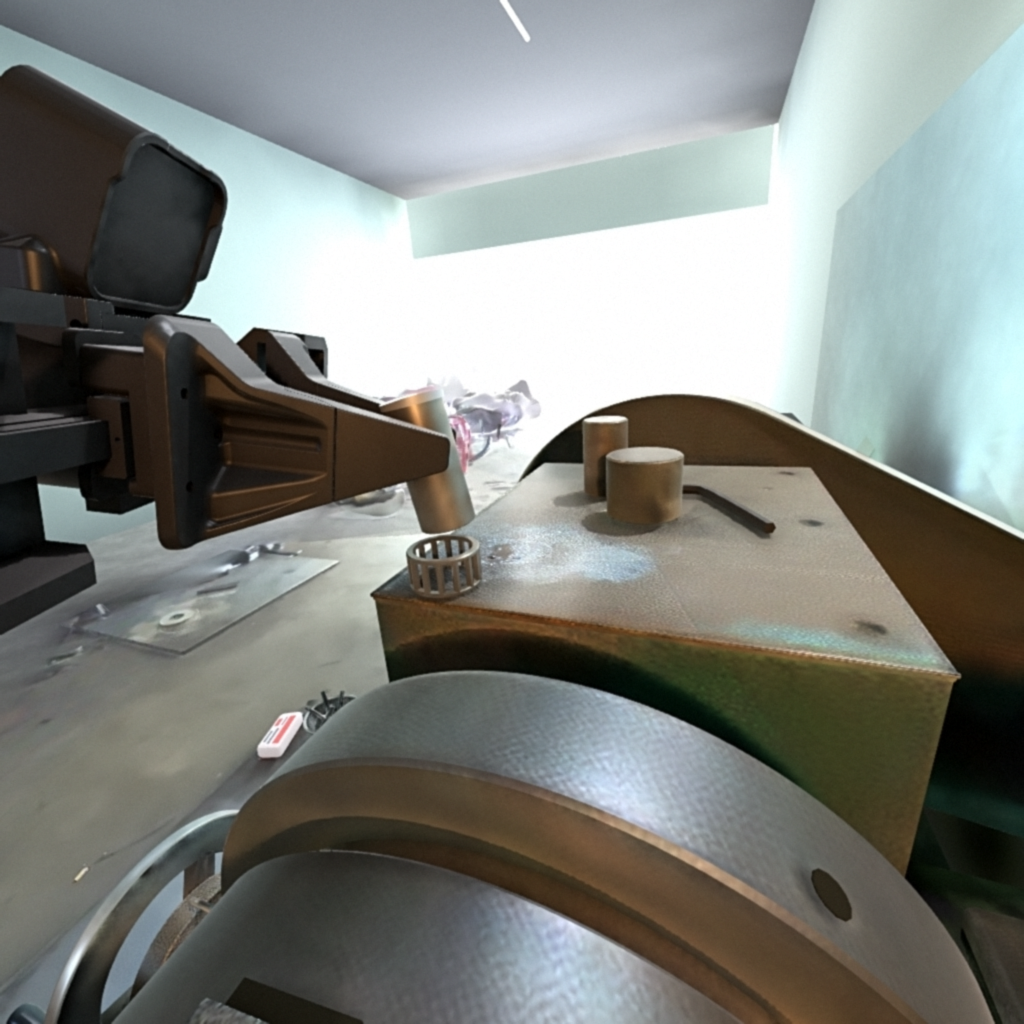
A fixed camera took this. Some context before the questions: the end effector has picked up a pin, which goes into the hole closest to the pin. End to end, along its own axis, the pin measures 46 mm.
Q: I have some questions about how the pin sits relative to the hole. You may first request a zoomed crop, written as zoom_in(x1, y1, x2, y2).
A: zoom_in(330, 330, 610, 610)
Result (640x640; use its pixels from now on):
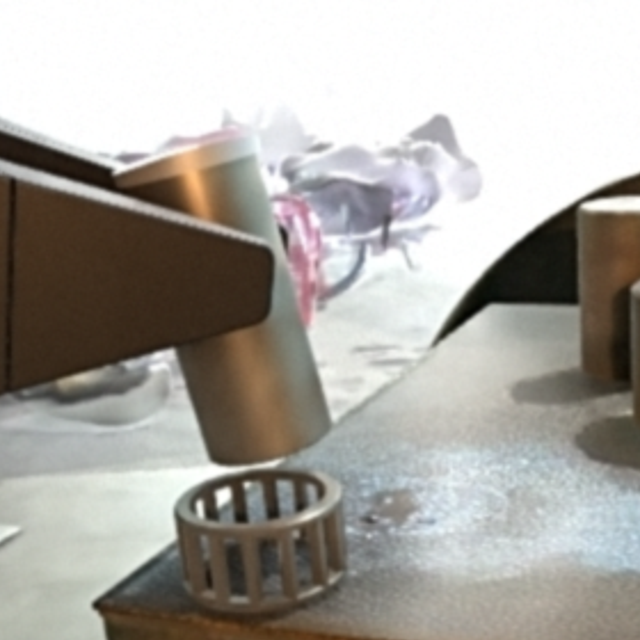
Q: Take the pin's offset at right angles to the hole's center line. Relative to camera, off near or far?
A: Far
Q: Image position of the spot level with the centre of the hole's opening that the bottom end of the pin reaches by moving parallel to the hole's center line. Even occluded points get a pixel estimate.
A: [275, 470]
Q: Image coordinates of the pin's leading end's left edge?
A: [209, 461]
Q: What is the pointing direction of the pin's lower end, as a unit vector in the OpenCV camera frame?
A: [0.24, 0.93, 0.28]
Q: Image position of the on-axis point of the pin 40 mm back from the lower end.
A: [196, 189]
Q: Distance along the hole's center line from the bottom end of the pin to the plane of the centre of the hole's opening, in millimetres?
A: 5 mm
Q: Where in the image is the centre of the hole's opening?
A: [258, 495]
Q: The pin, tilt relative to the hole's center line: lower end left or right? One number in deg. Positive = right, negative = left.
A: 10
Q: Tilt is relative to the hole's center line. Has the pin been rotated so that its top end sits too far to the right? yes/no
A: no
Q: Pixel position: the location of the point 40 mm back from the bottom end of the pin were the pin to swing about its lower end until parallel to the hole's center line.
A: [241, 182]
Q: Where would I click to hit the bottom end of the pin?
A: [271, 443]
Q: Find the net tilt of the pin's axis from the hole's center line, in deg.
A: 10 deg
